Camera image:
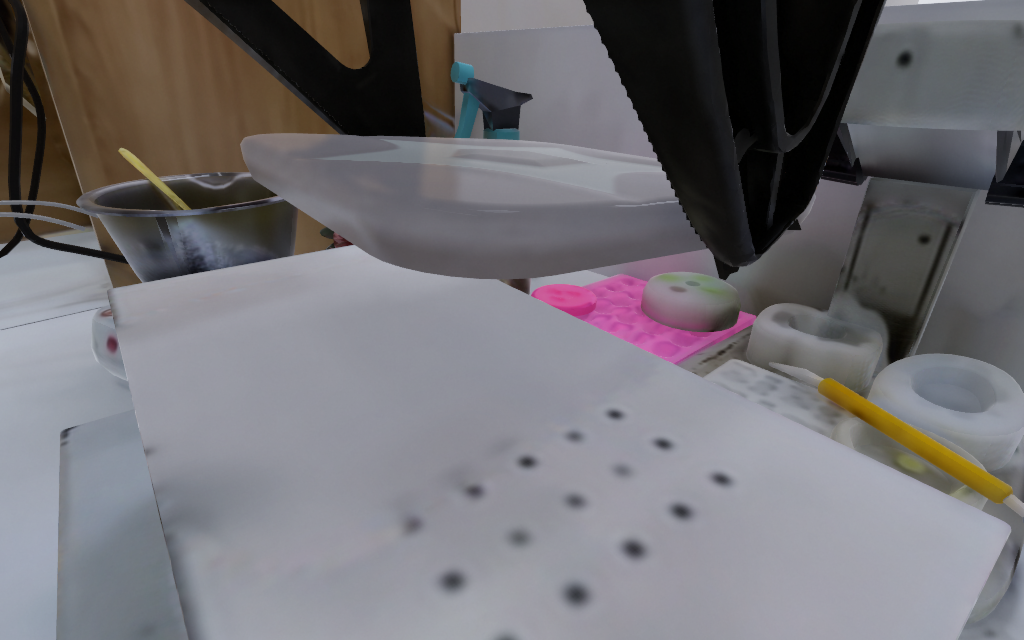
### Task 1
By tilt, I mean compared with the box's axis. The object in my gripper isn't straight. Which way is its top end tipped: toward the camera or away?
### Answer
Away from the camera.
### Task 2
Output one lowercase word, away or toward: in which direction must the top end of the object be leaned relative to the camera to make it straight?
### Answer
toward
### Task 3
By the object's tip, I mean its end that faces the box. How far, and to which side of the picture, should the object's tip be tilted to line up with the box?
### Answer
3° to the right
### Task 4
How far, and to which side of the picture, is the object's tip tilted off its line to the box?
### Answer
3° to the left
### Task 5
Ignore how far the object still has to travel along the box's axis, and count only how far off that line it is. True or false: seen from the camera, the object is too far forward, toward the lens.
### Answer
False
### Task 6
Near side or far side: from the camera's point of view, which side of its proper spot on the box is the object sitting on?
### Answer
Far side
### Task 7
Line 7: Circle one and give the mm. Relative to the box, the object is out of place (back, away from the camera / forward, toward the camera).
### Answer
Back, away from the camera, 7.3 mm
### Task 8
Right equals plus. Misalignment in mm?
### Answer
19.6 mm
